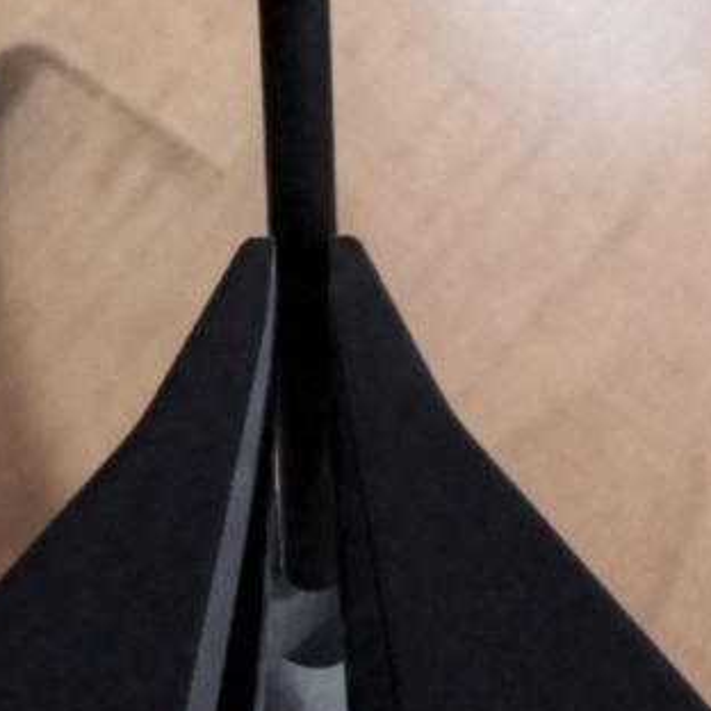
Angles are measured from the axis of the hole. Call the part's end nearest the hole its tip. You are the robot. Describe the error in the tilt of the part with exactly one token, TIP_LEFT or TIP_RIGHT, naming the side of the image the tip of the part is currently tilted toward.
TIP_RIGHT

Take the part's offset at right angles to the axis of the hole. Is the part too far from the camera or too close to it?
Too far from the camera, by 4.4 mm.

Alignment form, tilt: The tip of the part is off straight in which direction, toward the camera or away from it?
The tip is off straight by 3° toward the camera.

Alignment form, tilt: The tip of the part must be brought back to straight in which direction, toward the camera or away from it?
The tip must be brought back 3° away from the camera.

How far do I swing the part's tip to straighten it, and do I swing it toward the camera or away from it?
3°, away from the camera
